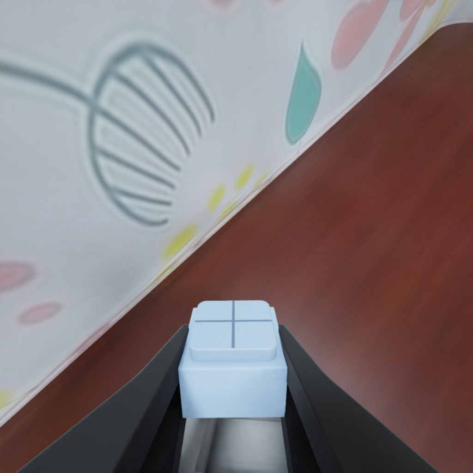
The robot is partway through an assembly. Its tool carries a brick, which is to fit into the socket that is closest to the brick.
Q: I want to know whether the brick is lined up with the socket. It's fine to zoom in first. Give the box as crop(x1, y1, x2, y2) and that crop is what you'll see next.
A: crop(110, 233, 350, 473)
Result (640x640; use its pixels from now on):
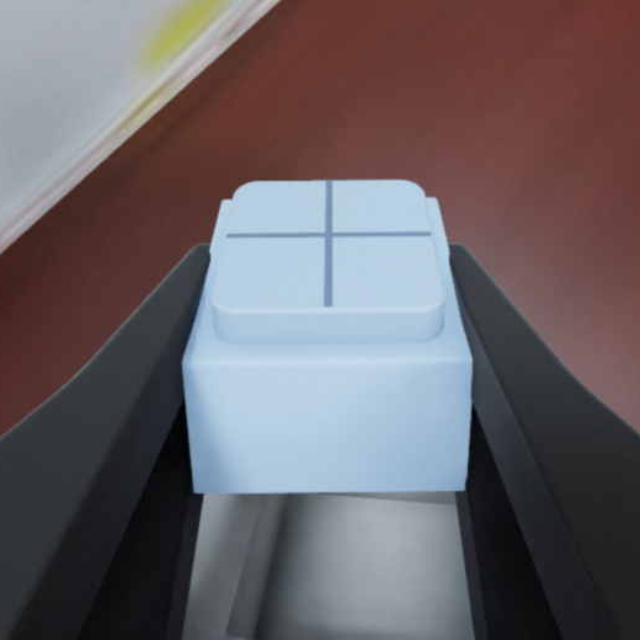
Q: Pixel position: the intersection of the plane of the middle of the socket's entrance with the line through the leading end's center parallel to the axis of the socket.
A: (347, 542)
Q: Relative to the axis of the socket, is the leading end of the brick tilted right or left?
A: left
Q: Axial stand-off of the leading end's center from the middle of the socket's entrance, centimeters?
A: 2.97 cm
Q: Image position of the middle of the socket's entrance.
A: (360, 529)
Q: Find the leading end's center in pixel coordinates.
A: (330, 384)
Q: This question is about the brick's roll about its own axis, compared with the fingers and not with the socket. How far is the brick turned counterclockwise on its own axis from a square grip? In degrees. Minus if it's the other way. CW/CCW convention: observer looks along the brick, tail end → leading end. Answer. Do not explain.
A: 0.6
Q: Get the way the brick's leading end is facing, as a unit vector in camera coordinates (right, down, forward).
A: [0.01, 0.95, 0.32]
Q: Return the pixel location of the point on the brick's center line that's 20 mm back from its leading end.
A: (328, 261)
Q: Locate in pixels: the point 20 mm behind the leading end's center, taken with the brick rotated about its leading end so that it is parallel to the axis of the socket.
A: (317, 261)
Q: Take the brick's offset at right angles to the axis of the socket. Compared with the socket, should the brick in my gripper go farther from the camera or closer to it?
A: It should go farther from the camera.
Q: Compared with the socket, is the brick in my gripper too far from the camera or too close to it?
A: It's too close to the camera.
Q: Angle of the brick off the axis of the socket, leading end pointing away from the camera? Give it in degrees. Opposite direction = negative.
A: 0.9
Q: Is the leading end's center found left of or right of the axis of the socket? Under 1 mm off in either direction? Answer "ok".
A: left
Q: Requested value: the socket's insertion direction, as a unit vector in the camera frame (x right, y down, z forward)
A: [0.08, 0.95, 0.31]
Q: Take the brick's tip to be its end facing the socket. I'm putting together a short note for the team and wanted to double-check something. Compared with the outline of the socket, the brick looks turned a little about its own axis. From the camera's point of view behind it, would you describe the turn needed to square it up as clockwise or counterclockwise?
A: Clockwise
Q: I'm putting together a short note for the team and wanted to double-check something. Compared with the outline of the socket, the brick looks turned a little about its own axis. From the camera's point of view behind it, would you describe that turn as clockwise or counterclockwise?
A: Counterclockwise
